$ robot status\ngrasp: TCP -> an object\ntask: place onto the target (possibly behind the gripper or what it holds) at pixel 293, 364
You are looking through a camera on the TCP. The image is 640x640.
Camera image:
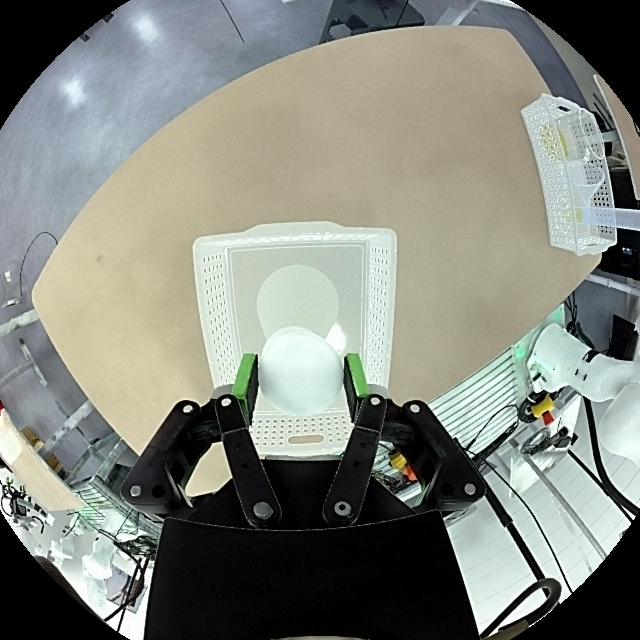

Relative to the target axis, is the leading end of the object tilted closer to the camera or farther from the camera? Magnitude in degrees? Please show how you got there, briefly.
Leading end at (300, 372)
10 mm back along its center line: (300, 375)
If it were straight, that would be at (300, 380)
The difference has a component of 4.2 px closer to the camera
At about 1.39 px/mm, that's 4.2 / 1.39 = 3.0 mm
Its rear end leans asin(3.0 / 10) = 17° that way, so its leading end points farther from the camera
So: Farther, 17°

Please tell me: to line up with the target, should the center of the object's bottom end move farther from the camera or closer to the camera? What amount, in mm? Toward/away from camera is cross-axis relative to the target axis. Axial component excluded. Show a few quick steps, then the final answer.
Leading end at (300, 372), target at (293, 364)
Gap along the axis ≈ 10.1 mm
Pushed straight on, it lands at (300, 365)
Its miss has a component of 0.6 px farther from the camera
Scale that way ≈ 1.29 px/mm
Offset = 0.6 / 1.29 = 0.5 mm
So: Closer, 0.5 mm

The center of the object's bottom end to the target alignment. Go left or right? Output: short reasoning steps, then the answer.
Leading end at (300, 372), target at (293, 364)
Gap along the axis ≈ 10.1 mm
Pushed straight on, it lands at (300, 365)
Its miss has a component of 7.3 px right
Scale that way ≈ 1.46 px/mm
Offset = 7.3 / 1.46 = 5.0 mm
So: Left
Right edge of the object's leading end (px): (341, 373)
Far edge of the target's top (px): (292, 392)
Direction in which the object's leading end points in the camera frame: [-0.07, 0.00, 1.00]
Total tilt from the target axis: 18°
